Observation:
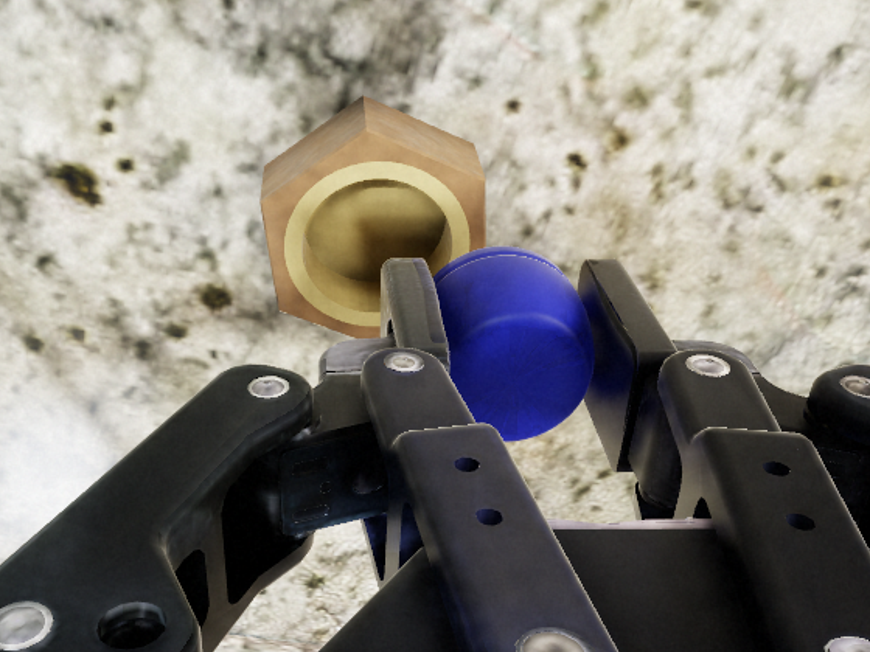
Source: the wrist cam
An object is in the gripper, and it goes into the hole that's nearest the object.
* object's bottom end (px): [493, 316]
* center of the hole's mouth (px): [376, 249]
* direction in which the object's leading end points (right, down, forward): [-0.01, -0.55, 0.84]
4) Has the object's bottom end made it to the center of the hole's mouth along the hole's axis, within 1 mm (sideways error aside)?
no
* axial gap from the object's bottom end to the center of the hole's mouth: 31 mm
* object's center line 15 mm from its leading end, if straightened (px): [505, 362]
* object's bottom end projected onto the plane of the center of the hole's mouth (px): [472, 237]
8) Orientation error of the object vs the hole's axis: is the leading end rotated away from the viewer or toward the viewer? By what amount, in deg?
away, 5 degrees
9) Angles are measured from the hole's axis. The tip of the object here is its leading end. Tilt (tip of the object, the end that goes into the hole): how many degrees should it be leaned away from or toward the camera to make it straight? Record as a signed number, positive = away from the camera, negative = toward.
-5°
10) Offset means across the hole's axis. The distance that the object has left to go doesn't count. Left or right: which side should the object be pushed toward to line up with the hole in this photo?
left
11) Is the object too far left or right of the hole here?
right
